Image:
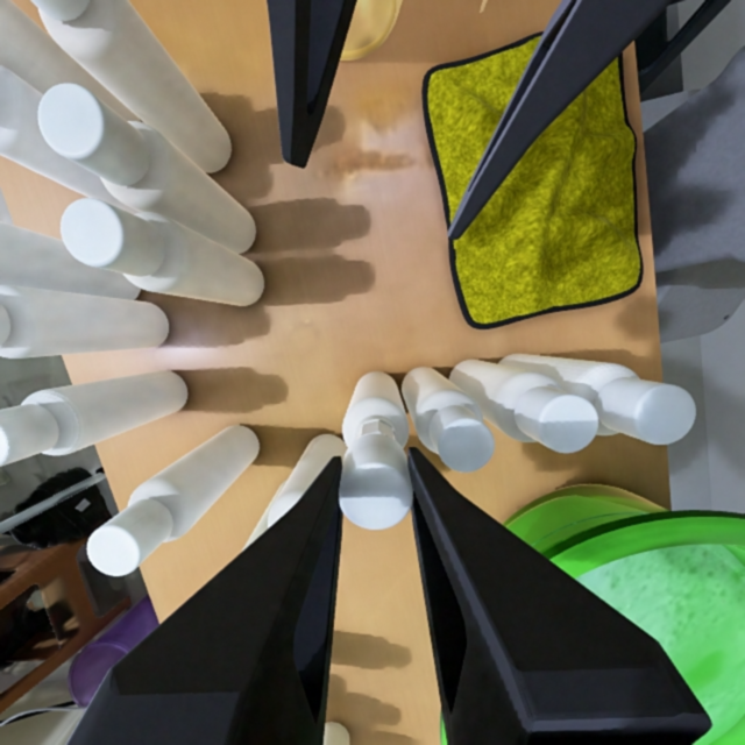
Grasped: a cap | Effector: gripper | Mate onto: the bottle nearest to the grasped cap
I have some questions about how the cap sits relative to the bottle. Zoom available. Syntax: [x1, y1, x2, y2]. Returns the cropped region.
[310, 420, 430, 540]
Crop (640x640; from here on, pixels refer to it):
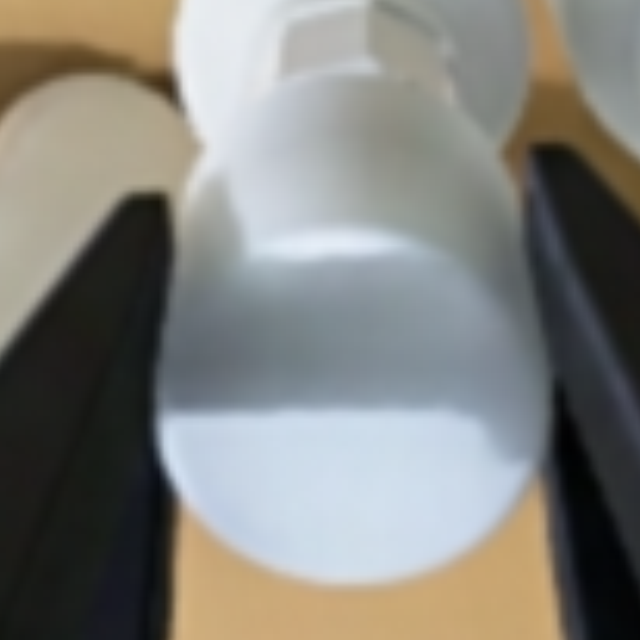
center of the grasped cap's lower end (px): (350, 227)
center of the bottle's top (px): (351, 171)
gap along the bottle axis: 13.7 mm

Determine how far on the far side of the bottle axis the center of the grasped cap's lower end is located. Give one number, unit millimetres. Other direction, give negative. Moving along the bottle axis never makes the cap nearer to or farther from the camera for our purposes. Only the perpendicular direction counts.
-1.5

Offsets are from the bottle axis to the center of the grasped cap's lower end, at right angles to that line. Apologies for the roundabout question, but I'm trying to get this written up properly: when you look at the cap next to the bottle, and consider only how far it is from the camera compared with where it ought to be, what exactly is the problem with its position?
It's too close to the camera
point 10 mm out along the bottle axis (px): (350, 224)
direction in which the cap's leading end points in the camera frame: [0.00, -0.23, 0.97]
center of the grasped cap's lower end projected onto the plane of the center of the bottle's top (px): (352, 154)

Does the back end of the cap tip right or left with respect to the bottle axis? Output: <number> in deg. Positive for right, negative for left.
1.0
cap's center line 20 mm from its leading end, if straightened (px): (347, 368)
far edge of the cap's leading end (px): (347, 377)

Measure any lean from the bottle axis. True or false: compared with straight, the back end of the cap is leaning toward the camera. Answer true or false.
false
